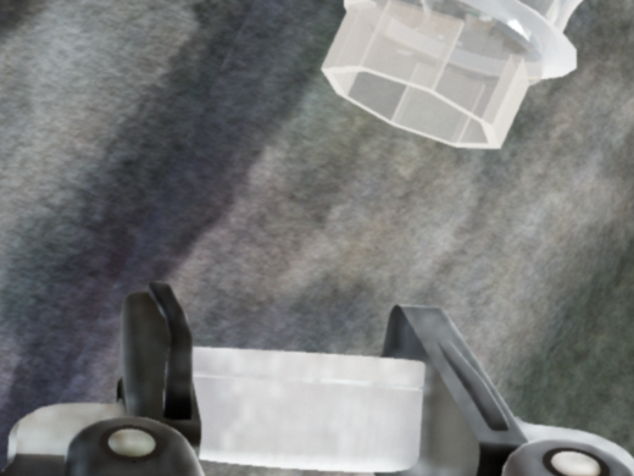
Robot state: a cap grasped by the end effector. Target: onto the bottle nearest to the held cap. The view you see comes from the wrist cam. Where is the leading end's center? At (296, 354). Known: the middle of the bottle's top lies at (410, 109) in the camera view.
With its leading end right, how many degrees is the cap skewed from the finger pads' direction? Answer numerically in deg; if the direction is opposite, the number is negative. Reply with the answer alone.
+1
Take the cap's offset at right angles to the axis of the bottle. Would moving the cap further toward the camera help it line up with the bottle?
No
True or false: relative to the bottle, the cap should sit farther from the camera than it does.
True
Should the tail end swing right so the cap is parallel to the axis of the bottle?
no
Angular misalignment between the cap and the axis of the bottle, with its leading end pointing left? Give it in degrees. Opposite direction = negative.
+21
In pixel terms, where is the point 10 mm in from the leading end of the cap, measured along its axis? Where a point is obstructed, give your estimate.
(291, 442)
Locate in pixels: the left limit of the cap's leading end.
(172, 347)
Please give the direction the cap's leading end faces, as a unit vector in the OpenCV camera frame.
[0.06, -1.00, 0.02]
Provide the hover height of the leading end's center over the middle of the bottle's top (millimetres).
32.9 mm
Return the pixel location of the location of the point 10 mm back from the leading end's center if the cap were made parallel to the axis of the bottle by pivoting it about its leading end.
(260, 434)
